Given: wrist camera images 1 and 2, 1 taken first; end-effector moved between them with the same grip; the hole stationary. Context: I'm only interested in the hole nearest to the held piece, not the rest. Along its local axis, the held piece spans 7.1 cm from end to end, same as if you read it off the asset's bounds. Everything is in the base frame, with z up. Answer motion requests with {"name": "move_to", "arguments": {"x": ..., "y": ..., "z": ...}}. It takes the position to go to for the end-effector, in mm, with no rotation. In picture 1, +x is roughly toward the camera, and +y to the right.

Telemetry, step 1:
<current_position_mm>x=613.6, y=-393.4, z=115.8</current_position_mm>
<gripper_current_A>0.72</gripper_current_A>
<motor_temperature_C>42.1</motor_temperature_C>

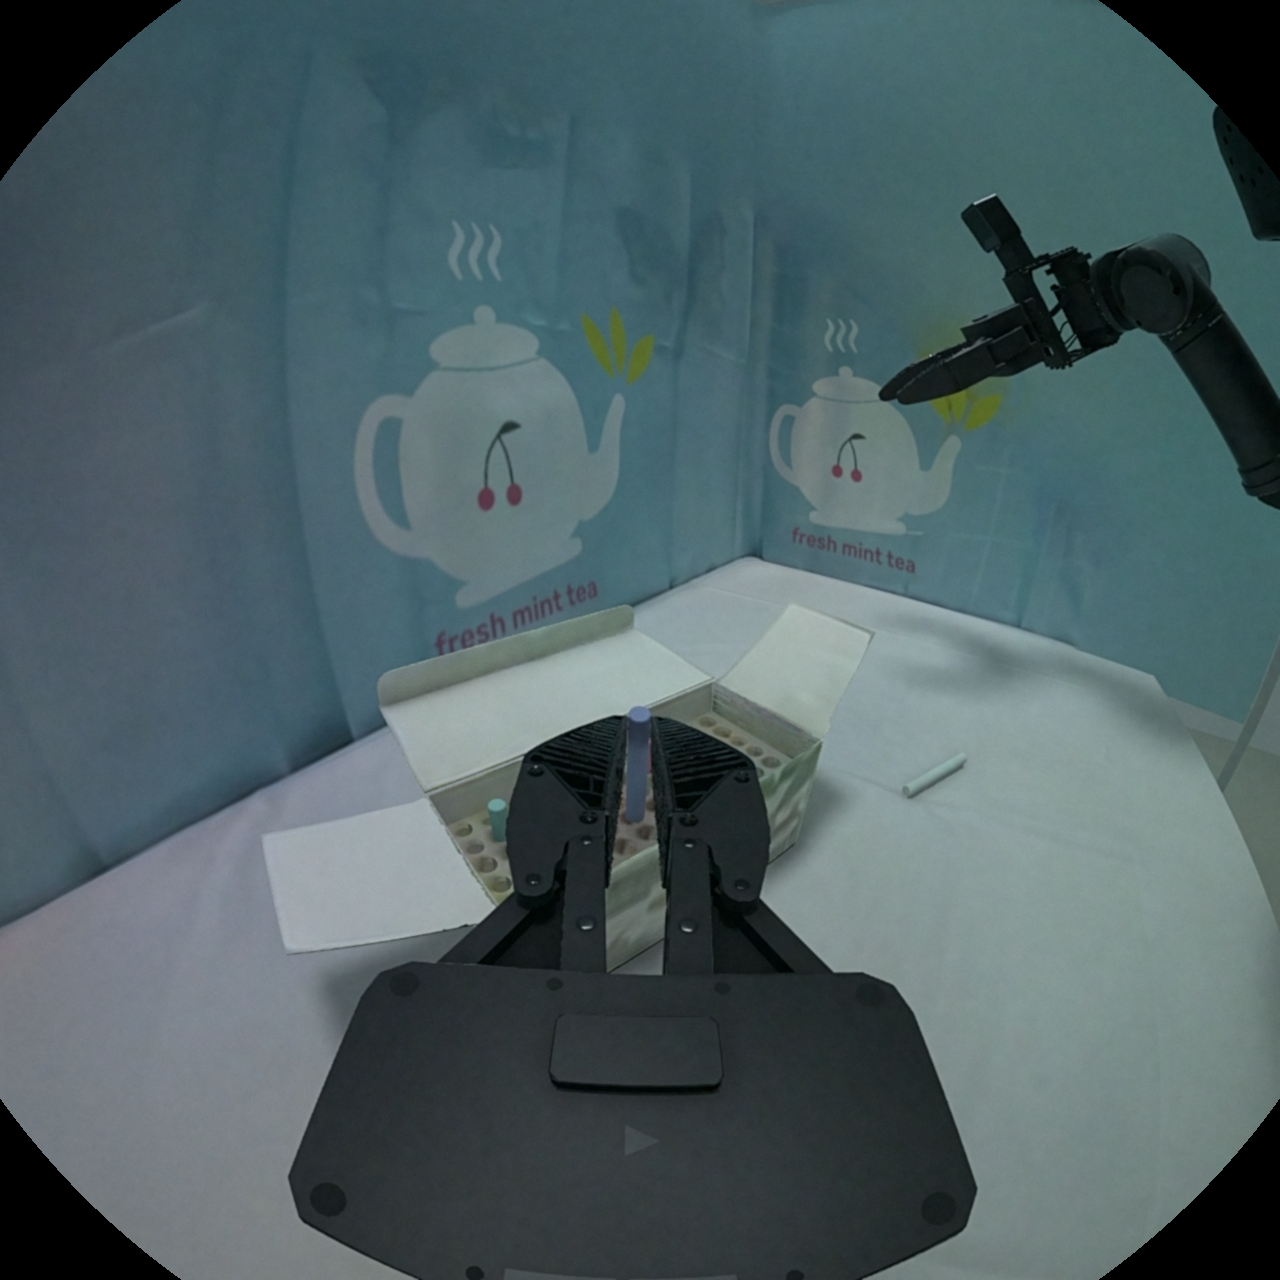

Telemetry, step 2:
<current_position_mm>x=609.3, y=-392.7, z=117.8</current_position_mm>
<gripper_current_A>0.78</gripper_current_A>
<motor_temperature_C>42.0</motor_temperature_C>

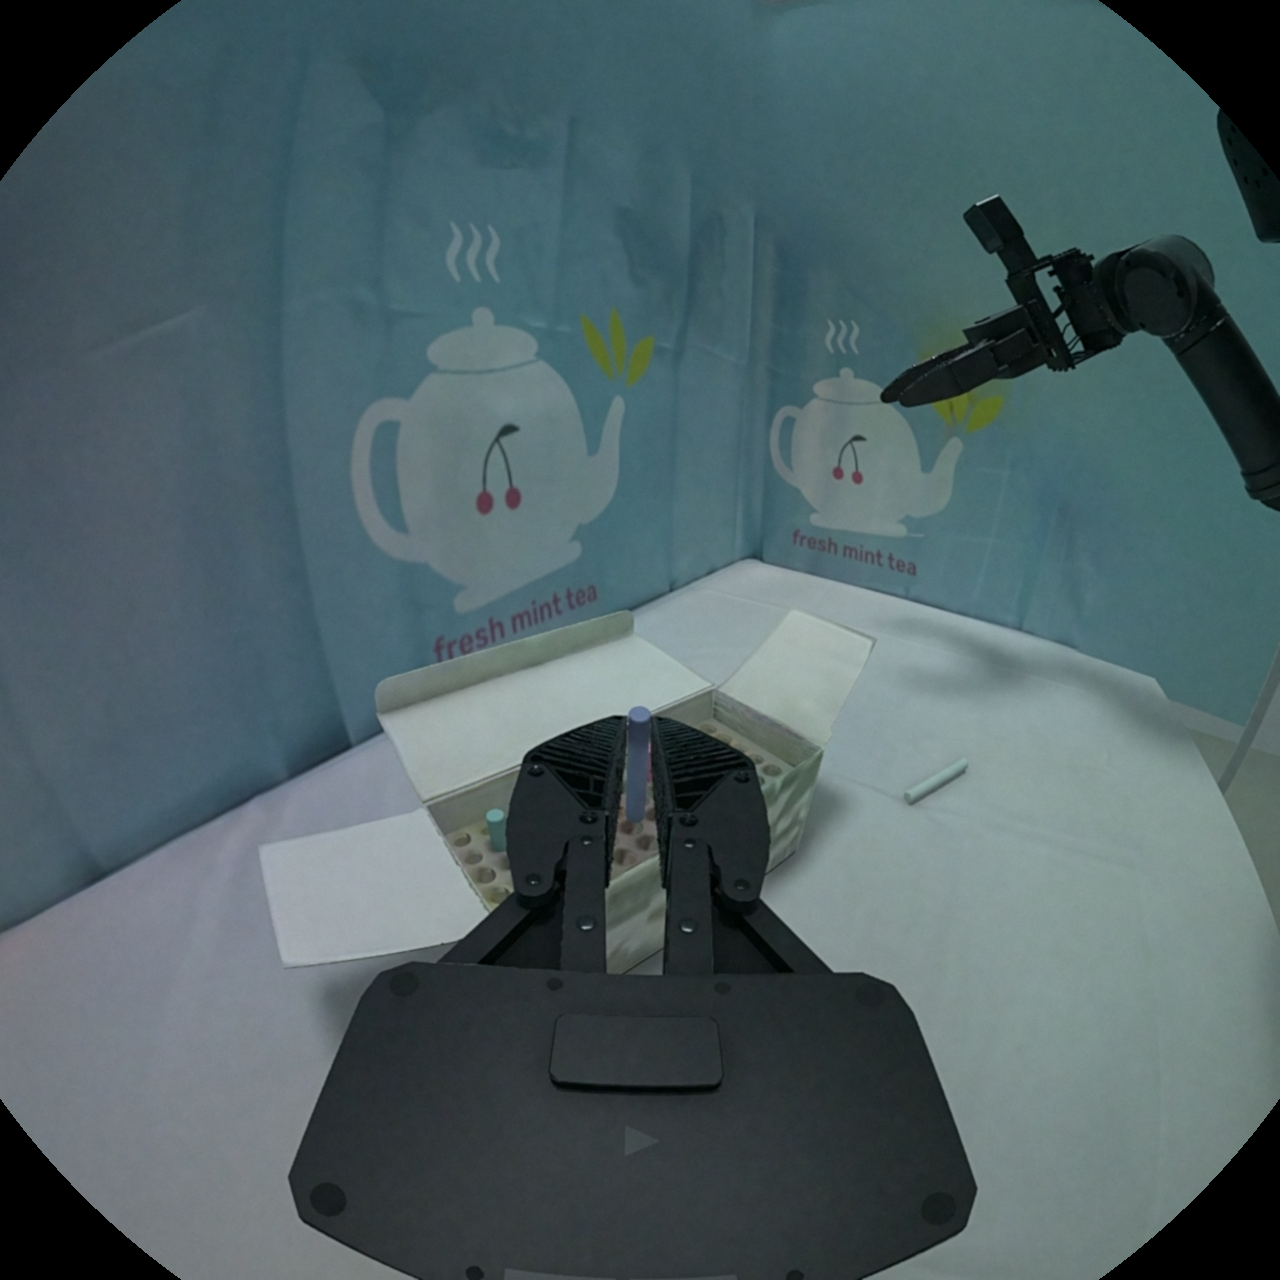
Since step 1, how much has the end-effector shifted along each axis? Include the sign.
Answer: x=-4.3, y=0.7, z=2.0

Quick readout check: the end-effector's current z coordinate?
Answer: 117.8 mm

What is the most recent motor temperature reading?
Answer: 42.0 C
